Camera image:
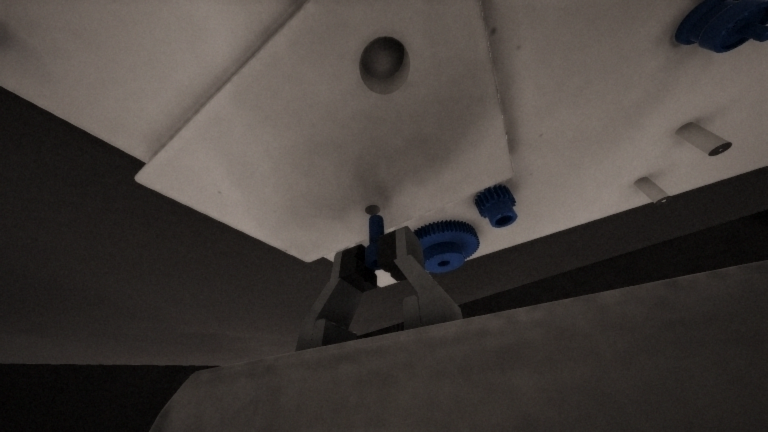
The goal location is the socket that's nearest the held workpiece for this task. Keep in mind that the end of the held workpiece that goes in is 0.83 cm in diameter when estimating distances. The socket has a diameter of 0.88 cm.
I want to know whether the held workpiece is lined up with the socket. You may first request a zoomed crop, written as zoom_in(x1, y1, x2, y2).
zoom_in(330, 190, 430, 290)
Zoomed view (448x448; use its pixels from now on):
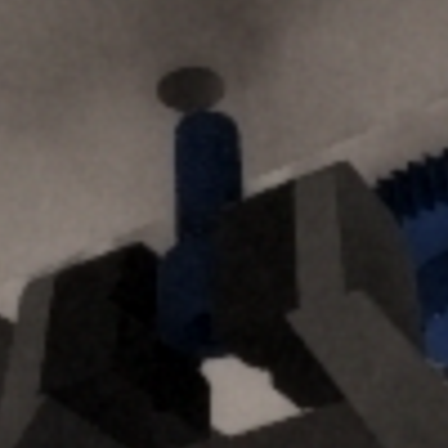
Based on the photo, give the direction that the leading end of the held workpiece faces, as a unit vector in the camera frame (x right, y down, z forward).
[-0.07, -0.73, 0.68]
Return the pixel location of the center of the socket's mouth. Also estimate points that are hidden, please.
x=191, y=90
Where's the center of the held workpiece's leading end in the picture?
x=207, y=131
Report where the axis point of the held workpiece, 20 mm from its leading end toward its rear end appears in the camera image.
x=214, y=262
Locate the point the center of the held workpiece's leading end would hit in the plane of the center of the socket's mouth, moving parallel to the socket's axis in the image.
x=204, y=90
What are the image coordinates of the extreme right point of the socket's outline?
x=225, y=88
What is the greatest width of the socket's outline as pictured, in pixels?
68 px
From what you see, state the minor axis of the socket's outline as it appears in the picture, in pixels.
44 px
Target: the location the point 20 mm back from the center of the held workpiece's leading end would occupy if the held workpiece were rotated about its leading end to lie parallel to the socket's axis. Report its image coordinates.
x=217, y=269
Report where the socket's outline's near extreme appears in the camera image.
x=189, y=68
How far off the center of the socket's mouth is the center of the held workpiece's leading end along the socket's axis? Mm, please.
6.8 mm
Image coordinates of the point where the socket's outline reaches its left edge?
x=157, y=93
